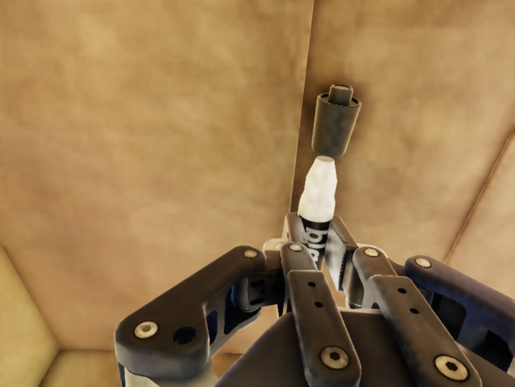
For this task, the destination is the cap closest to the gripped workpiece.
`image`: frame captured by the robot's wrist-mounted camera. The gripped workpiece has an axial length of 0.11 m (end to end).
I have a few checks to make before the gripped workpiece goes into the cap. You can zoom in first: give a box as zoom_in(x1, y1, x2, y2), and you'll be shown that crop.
zoom_in(270, 120, 390, 240)
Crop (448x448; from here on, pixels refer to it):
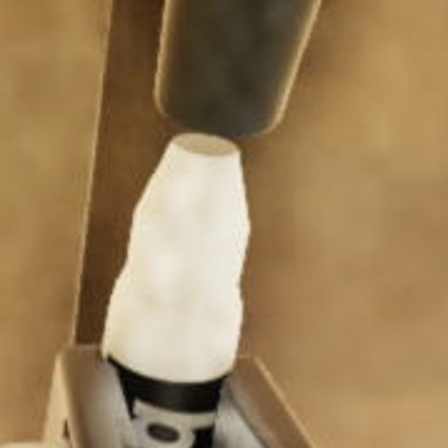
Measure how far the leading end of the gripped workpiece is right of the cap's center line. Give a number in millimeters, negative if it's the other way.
-0.3
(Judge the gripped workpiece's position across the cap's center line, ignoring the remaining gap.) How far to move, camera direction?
2.3 mm away from the camera.
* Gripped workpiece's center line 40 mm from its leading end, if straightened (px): [148, 396]
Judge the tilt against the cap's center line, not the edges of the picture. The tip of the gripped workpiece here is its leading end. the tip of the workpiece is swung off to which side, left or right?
left
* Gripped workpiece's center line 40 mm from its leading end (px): [155, 421]
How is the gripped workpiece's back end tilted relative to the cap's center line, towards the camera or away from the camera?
Towards
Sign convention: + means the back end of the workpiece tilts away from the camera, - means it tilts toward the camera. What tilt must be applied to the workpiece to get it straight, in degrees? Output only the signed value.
+8
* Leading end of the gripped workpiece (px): [205, 145]
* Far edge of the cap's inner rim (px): [222, 82]
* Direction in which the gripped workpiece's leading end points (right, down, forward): [0.08, -0.90, -0.44]
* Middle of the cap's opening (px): [216, 106]
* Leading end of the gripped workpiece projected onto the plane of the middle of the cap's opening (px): [212, 114]
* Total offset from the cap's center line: 2.3 mm
